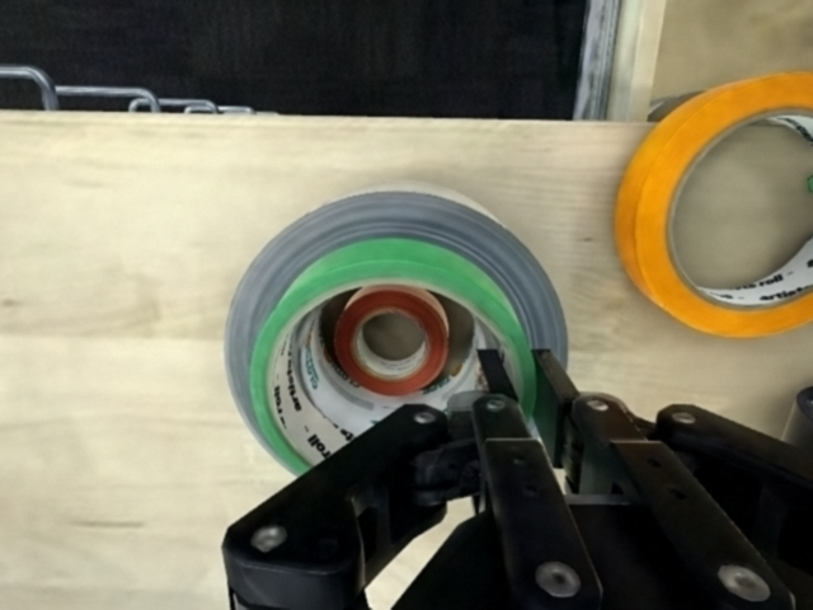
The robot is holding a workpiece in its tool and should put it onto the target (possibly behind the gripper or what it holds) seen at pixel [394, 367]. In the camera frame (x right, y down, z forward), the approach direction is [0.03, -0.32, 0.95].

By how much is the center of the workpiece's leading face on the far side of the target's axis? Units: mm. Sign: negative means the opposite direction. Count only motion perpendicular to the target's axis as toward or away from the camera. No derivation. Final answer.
-12.4
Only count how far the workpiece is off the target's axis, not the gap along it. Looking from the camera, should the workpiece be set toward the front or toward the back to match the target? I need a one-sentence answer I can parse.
It should be set toward the back.
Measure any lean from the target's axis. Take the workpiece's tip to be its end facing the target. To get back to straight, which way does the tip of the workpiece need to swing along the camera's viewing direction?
Away from the camera
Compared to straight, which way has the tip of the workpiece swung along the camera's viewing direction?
Toward the camera
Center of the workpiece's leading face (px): (395, 358)
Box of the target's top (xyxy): [224, 191, 567, 507]
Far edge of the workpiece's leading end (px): (382, 457)
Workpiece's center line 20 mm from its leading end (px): (392, 387)
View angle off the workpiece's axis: 29°
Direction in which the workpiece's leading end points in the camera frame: [0.03, -0.39, 0.92]
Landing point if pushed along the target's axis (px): (397, 339)
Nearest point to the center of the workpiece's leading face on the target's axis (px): (391, 388)
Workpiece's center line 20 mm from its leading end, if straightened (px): (392, 383)
